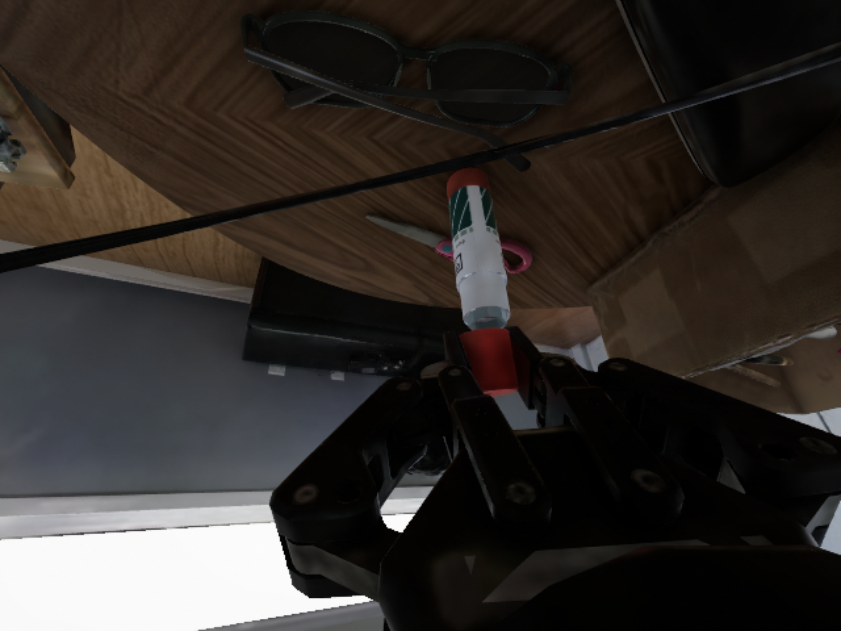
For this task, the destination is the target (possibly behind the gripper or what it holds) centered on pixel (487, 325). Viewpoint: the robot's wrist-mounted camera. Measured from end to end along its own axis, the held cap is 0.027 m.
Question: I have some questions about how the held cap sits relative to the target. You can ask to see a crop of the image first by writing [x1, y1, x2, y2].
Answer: [400, 270, 560, 430]
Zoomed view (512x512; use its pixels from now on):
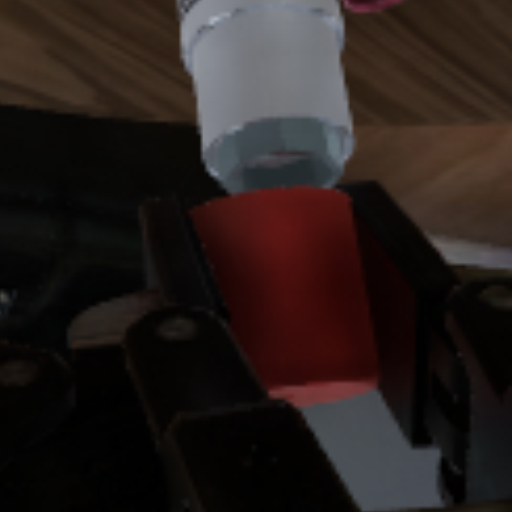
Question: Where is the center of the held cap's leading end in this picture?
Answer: [262, 215]
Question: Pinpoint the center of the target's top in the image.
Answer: [282, 179]
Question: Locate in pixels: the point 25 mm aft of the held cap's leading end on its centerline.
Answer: [289, 386]
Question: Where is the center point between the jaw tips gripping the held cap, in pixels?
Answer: [259, 251]
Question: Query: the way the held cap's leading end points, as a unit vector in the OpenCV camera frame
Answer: [-0.09, -0.93, 0.35]
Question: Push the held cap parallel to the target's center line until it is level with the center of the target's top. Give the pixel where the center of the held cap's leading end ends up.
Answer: [255, 165]
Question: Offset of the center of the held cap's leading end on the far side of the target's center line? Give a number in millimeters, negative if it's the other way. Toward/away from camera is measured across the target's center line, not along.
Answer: -6
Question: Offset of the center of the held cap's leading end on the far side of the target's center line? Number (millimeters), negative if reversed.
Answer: -6
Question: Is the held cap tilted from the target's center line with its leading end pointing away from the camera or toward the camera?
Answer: toward
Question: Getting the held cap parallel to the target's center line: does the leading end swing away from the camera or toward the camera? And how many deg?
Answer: away, 9°
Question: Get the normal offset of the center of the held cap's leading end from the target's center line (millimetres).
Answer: 7 mm
